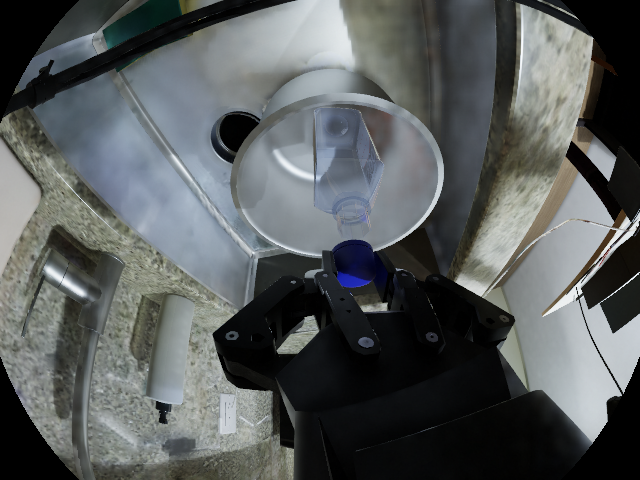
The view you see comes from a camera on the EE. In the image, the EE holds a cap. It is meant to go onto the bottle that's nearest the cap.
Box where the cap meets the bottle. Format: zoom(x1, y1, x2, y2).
zoom(310, 190, 410, 290)
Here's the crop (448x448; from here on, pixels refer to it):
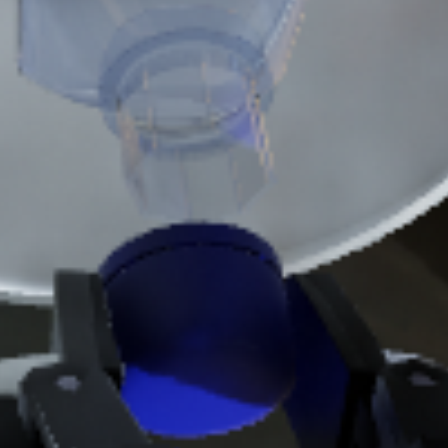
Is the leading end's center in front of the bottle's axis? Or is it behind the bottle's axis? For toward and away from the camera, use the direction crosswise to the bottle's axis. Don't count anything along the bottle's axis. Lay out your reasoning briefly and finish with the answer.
Leading end at (188, 283), bottle at (201, 183)
Gap along the axis ≈ 14.4 mm
Pushed straight on, it lands at (179, 214)
Its miss has a component of 27.8 px away from the viewer
Scale that way ≈ 3.54 px/mm
Offset = 27.8 / 3.54 = 7.9 mm
Answer: behind
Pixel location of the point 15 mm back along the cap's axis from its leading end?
(198, 358)
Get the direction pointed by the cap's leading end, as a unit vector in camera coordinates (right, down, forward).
[-0.02, -0.76, 0.65]
